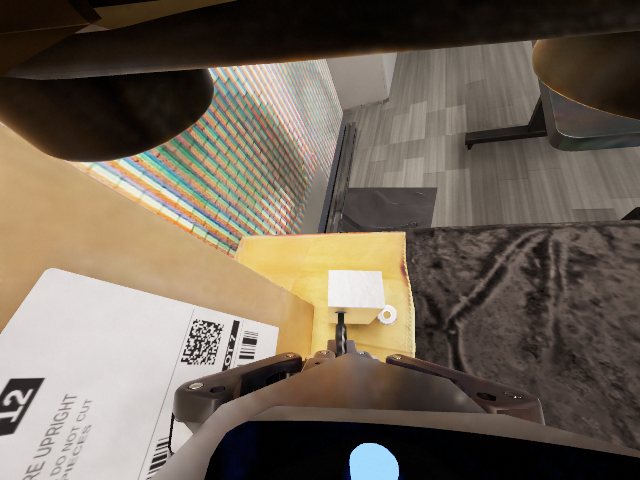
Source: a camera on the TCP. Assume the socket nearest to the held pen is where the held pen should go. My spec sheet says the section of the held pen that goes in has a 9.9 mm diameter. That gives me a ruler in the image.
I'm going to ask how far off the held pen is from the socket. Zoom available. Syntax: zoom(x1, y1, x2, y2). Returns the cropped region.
zoom(290, 260, 390, 360)
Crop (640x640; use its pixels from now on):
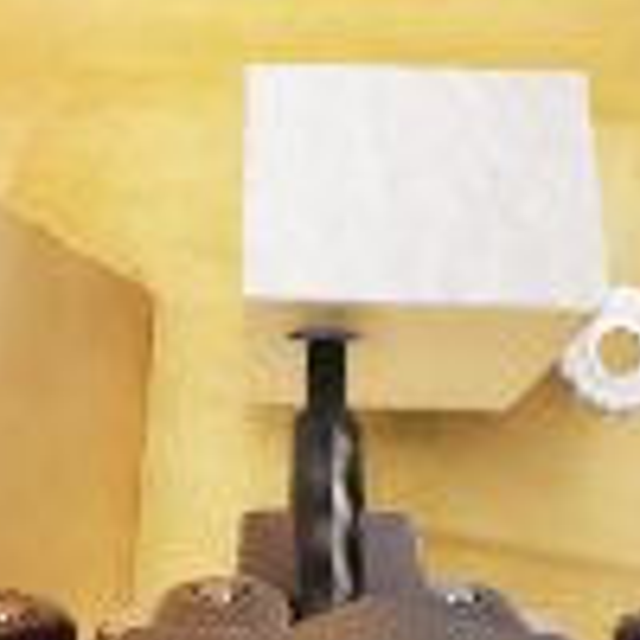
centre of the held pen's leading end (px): (325, 351)
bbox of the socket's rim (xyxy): [288, 328, 362, 344]
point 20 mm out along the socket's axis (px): (326, 487)
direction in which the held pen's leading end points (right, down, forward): [0.07, -0.54, 0.84]
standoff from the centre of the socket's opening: 2 mm
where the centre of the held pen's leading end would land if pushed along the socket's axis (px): (325, 336)
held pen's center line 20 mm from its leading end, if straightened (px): (326, 503)

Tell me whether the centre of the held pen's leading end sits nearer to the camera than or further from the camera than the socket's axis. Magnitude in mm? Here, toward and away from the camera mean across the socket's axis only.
Can't tell exactly from this view: somewhere between 8 mm nearer and 10 mm further. A closer look or another angle would help.

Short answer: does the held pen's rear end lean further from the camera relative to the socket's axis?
no

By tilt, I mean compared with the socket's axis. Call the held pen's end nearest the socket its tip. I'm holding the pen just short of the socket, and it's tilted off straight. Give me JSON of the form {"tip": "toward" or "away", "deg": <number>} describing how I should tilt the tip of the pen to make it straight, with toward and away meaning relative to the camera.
{"tip": "toward", "deg": 27.1}
